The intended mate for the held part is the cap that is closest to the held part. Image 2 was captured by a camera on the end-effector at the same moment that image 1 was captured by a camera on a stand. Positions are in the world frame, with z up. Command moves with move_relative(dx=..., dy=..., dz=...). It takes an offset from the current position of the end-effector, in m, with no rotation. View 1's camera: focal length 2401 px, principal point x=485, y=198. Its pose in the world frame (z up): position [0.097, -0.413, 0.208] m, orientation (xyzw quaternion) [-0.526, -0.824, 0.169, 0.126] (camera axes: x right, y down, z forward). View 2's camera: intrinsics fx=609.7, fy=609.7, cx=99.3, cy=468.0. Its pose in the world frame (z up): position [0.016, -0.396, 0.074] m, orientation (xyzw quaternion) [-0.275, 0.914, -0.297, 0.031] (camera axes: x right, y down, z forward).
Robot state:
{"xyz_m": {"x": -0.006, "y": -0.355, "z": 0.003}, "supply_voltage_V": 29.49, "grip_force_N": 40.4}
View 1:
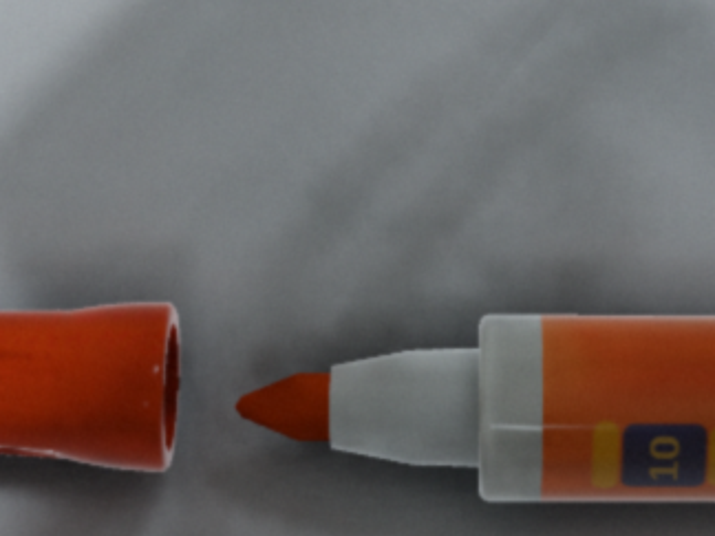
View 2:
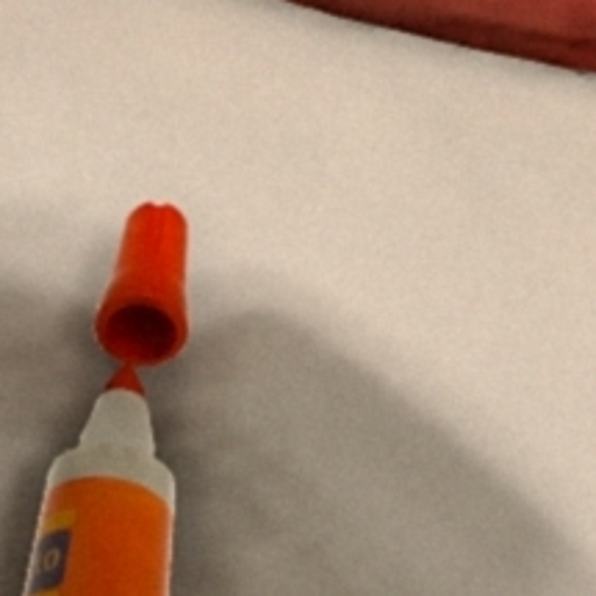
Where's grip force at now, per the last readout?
40.4 N
